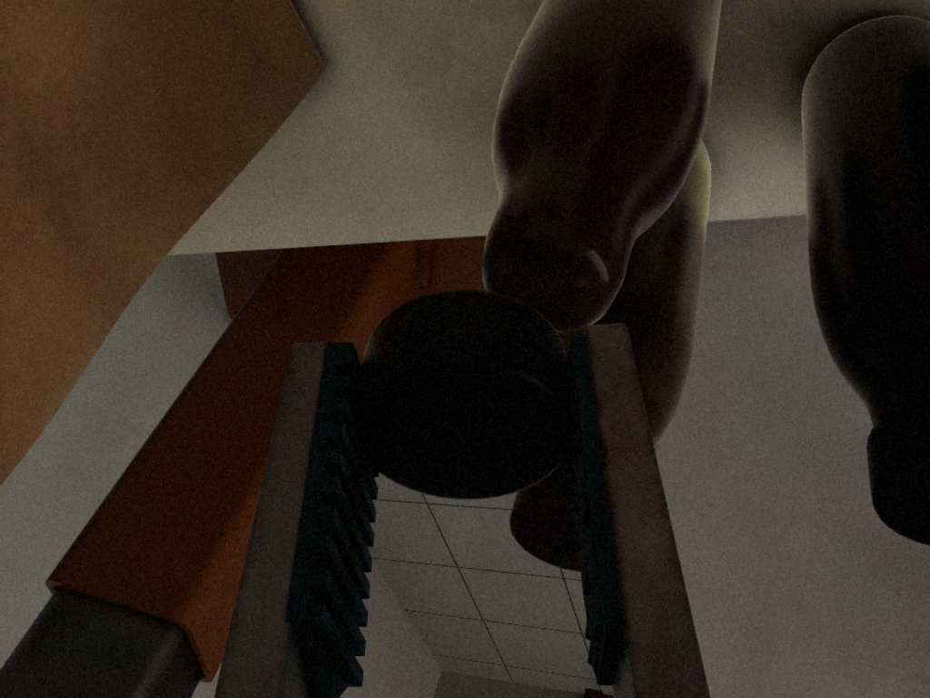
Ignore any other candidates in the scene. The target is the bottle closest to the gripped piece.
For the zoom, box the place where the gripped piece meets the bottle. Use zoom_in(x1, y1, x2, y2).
zoom_in(260, 80, 630, 450)
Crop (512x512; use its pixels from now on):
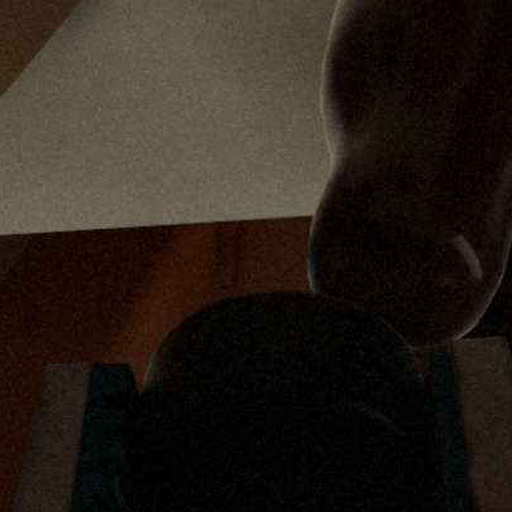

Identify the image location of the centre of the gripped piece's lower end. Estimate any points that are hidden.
(284, 393)

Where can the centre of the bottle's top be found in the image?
(393, 291)

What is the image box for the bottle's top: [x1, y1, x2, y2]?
[316, 226, 472, 351]

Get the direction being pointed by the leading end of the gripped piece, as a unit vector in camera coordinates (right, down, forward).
[0.03, -0.70, 0.71]

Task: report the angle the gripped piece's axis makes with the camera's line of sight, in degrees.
46°

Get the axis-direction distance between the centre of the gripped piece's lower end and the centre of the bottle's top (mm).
26.9 mm

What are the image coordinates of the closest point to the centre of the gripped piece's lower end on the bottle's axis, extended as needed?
(346, 439)

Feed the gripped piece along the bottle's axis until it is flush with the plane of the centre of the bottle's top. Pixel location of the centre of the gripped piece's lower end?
(340, 248)

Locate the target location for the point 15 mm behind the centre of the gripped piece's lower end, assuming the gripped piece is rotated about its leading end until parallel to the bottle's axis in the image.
(245, 494)

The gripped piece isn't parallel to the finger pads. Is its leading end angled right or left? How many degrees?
right, 2°

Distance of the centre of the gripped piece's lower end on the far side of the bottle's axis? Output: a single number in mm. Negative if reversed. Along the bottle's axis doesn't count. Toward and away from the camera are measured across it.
-4.0

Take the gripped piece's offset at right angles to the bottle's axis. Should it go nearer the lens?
No

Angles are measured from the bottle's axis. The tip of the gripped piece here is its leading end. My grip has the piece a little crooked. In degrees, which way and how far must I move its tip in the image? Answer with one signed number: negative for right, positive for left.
-13°

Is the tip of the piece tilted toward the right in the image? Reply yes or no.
no

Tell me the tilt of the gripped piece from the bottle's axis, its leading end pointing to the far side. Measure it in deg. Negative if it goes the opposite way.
+3

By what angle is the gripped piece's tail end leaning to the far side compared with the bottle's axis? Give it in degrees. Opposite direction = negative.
-3
